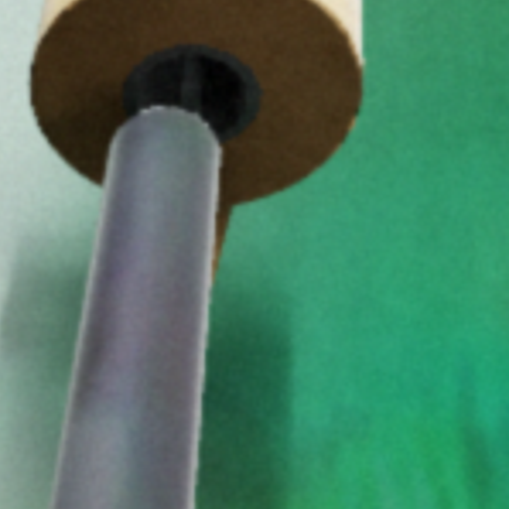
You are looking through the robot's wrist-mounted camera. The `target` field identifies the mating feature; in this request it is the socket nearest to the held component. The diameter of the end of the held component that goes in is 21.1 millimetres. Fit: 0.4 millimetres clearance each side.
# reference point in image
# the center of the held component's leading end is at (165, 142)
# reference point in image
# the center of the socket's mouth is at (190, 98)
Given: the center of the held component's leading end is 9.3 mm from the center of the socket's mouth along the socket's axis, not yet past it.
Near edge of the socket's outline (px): (195, 54)
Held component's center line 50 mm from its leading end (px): (144, 321)
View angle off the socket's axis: 42°
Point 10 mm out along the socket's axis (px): (187, 133)
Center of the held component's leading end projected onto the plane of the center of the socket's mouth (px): (169, 110)
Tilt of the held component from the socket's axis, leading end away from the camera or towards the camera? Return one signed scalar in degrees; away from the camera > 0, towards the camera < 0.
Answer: 7
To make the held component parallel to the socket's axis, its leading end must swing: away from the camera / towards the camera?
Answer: Towards
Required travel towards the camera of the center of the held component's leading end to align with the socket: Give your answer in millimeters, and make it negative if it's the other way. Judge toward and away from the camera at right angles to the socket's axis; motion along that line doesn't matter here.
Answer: 3
